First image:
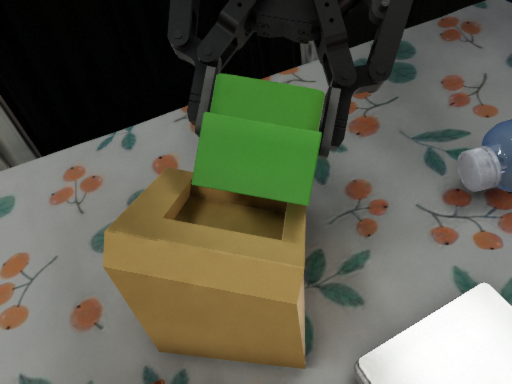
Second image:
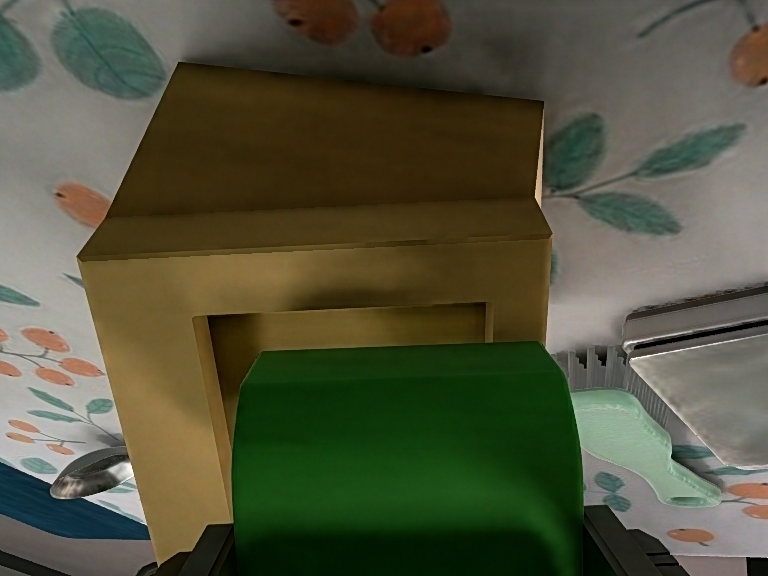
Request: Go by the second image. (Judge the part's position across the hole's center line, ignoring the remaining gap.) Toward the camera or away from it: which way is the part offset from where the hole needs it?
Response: Away
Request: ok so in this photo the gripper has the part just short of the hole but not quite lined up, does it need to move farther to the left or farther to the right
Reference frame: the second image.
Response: farther to the left
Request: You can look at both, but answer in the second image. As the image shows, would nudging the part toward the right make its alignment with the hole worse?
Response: Yes
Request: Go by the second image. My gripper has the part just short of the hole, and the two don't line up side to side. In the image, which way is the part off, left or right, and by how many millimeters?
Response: Right, 12.0 mm
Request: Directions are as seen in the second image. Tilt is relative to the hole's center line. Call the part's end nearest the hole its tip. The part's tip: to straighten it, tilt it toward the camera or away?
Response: Toward, by 18.4°.
